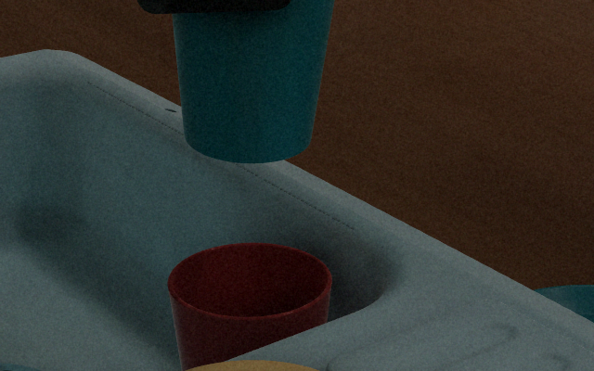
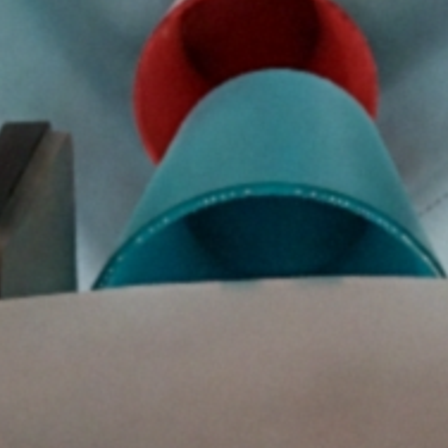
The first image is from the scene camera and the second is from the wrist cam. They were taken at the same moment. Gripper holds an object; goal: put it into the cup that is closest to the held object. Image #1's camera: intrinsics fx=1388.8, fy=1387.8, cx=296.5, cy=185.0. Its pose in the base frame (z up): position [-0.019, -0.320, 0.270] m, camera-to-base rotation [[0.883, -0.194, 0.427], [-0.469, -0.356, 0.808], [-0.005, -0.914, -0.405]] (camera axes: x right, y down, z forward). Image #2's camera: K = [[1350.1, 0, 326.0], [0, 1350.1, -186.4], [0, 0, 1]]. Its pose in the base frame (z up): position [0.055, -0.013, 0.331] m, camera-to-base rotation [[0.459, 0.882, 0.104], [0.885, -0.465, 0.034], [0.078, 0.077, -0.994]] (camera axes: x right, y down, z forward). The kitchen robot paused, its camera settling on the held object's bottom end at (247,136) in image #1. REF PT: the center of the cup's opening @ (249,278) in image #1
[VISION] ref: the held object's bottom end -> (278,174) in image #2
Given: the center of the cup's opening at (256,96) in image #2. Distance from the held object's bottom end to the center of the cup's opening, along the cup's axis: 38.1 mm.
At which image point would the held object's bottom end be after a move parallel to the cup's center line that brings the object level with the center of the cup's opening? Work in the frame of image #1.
(250,274)
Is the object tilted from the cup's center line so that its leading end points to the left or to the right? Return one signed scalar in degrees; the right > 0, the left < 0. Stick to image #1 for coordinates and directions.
-3
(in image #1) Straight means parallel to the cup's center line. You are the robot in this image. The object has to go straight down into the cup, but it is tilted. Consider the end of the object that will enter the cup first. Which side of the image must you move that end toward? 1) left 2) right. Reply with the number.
2
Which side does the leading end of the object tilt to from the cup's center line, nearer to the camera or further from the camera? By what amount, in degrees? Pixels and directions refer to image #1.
3° further
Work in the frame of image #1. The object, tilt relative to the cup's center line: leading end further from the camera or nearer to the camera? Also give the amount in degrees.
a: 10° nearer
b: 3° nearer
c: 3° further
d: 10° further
c
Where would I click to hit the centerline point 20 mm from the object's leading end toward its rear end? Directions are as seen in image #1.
(250,59)
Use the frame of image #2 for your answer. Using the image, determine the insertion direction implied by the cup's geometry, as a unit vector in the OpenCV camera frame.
[-0.08, -0.08, 0.99]
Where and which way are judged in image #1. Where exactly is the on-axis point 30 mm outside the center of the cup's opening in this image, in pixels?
(247,169)
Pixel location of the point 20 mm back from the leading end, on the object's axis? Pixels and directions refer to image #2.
(276,235)
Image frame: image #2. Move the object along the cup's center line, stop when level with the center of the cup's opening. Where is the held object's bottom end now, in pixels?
(268,97)
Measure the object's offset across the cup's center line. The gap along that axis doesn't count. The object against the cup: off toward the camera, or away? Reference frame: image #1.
away
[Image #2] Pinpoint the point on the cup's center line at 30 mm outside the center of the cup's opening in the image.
(262,154)
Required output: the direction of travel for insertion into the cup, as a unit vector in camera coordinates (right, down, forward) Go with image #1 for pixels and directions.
[0.01, 0.91, 0.41]
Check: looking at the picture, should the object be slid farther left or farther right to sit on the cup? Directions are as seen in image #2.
Farther left
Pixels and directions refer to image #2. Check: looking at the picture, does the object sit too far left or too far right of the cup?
Too far right
